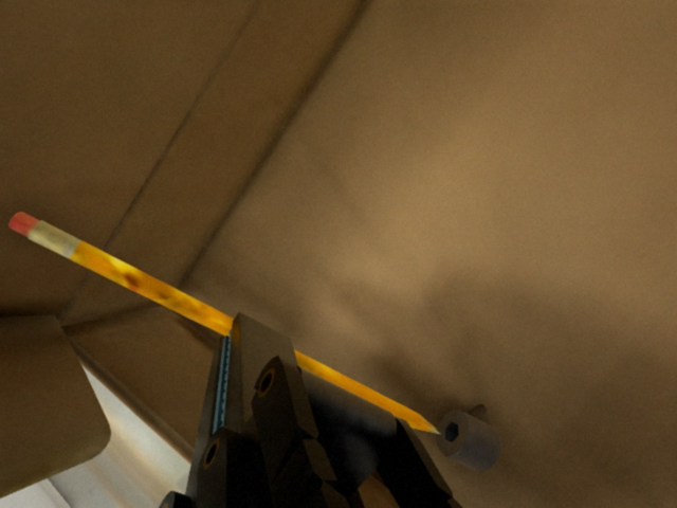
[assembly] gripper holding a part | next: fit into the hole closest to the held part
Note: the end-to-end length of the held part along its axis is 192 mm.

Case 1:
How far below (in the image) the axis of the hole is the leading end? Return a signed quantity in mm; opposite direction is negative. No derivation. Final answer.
3
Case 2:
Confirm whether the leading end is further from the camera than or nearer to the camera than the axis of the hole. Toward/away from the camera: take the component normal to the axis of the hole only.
further
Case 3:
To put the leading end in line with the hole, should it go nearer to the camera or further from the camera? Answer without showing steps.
nearer
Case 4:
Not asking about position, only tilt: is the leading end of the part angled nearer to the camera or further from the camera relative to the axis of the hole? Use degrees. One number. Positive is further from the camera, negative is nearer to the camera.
7
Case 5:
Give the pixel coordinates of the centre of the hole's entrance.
(451, 432)
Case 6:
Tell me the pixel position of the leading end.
(441, 433)
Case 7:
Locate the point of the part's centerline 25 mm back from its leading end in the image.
(404, 415)
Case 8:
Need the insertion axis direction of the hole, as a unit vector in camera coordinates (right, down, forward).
[0.83, 0.50, 0.26]
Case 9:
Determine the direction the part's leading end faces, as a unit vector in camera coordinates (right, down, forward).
[0.78, 0.51, 0.37]
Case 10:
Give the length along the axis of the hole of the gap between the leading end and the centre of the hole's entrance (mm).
3
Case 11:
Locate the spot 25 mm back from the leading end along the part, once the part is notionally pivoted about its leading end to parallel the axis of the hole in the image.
(400, 413)
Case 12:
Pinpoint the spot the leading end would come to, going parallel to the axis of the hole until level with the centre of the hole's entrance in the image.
(445, 436)
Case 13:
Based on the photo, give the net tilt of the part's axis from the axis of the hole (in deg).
7
